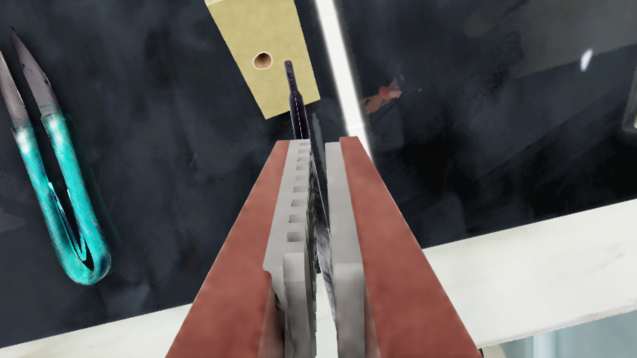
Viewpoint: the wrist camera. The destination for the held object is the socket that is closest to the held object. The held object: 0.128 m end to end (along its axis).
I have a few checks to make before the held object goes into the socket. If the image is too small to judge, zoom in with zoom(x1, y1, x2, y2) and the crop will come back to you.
zoom(170, 0, 370, 200)
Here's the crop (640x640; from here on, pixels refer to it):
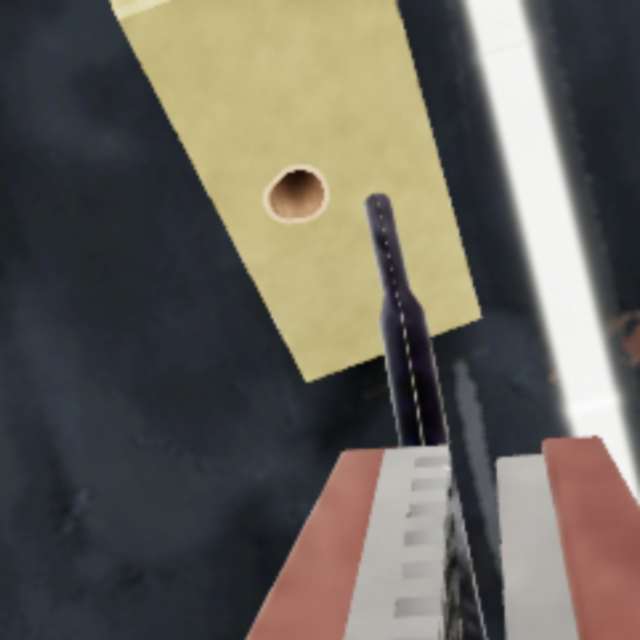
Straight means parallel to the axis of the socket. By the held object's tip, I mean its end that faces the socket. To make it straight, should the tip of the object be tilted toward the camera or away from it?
The tip should be tilted 16° away from the camera.
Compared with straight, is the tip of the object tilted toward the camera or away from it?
The tip is tilted 16° toward the camera.
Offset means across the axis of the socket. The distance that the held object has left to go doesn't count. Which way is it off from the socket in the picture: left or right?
Right
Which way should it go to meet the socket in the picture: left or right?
Left
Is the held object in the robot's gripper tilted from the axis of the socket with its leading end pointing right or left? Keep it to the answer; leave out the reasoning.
right
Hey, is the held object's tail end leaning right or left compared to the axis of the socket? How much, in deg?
left, 6 deg
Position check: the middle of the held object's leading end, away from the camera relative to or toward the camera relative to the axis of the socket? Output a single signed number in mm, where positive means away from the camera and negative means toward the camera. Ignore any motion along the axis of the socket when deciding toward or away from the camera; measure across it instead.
-9.0
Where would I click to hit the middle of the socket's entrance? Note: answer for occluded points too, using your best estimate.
[297, 195]
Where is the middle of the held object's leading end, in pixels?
[376, 200]
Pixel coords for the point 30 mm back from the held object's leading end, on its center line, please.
[459, 571]
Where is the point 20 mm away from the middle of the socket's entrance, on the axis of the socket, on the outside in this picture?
[351, 360]
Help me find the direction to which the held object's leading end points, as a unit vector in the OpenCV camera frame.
[-0.22, -0.95, 0.22]
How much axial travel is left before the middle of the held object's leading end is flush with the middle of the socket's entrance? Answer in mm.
13.6 mm
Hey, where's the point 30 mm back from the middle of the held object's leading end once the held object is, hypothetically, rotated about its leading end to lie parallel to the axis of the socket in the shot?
[494, 513]
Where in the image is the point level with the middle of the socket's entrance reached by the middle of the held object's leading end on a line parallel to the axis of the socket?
[334, 90]
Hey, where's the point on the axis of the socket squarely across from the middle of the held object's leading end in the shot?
[333, 303]
